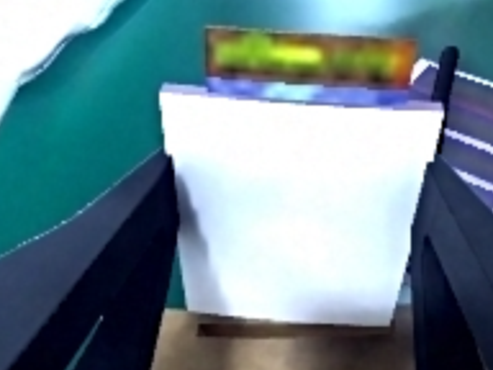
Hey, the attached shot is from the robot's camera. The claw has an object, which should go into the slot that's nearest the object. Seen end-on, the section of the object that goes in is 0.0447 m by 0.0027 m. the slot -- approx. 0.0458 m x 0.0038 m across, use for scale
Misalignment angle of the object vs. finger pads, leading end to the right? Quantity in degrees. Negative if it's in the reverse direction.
-0.3
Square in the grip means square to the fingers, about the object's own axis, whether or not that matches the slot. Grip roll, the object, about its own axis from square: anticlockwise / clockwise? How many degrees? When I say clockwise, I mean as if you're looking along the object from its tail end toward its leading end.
clockwise, 0.1°
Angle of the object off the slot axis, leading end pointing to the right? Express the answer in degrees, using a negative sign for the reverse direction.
-12.2
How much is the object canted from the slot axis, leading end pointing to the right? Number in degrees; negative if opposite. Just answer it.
-12.2
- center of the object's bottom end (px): (288, 316)
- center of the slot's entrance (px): (293, 330)
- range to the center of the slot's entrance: 15.5 cm
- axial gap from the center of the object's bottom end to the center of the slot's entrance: 6.5 mm
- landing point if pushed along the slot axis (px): (293, 329)
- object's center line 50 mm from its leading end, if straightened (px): (237, 174)
